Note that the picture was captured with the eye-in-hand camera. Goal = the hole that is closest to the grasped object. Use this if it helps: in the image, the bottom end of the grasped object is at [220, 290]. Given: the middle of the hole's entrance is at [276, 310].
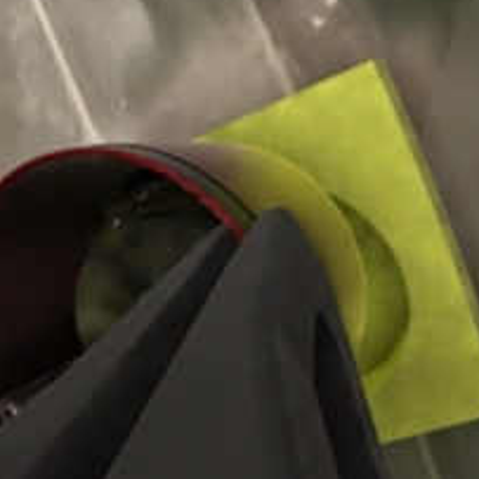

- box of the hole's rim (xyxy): [154, 180, 408, 421]
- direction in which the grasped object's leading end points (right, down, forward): [0.41, -0.13, 0.90]
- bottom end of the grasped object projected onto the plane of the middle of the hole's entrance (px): [247, 260]
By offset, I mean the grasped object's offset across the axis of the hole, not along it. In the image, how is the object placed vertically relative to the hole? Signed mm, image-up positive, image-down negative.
+12.5 mm
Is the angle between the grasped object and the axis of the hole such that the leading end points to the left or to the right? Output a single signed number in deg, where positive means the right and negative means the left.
4.4
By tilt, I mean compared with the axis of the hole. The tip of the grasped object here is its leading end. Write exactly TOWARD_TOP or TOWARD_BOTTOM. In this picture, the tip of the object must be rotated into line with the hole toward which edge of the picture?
TOWARD_TOP
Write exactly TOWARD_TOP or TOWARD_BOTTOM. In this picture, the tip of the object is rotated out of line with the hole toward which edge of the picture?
TOWARD_BOTTOM
